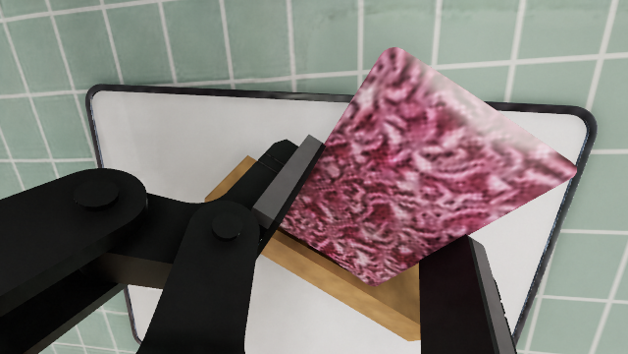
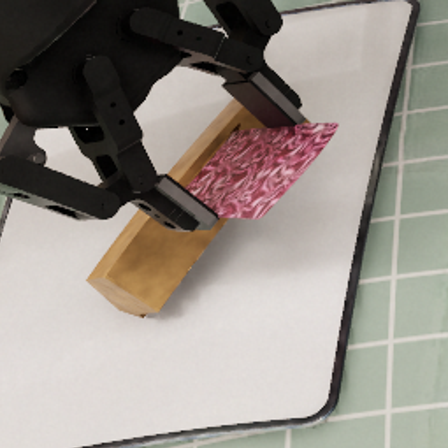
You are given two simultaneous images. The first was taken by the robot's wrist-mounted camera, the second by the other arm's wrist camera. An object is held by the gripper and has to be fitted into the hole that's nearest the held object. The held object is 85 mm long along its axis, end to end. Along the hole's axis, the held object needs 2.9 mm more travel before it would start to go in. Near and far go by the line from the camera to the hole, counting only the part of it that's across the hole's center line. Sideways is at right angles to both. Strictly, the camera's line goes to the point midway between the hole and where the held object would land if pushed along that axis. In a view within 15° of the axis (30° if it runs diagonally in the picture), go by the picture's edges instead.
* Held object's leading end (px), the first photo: (323, 254)
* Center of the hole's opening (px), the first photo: (312, 245)
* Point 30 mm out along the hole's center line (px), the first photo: (337, 217)
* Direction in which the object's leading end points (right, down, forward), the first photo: [-0.42, 0.62, 0.66]
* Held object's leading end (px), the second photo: (196, 173)
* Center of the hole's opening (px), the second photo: (205, 167)
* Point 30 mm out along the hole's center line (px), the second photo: (237, 159)
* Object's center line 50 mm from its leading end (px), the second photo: (255, 171)
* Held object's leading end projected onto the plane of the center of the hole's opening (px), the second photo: (194, 174)
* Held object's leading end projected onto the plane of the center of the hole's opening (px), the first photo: (321, 257)
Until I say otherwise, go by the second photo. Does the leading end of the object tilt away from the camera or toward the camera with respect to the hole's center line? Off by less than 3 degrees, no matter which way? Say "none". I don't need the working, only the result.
none
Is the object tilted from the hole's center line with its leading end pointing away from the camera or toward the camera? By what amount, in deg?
Toward, 1.3 degrees
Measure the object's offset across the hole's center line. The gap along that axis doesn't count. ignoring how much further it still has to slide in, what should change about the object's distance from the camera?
make it farther
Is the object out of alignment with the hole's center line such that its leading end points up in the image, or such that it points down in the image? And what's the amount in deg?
Up, 6.6 degrees
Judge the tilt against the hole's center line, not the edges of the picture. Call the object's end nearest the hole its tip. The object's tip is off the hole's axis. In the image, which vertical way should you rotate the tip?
Down
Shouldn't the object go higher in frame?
Yes
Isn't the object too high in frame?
No
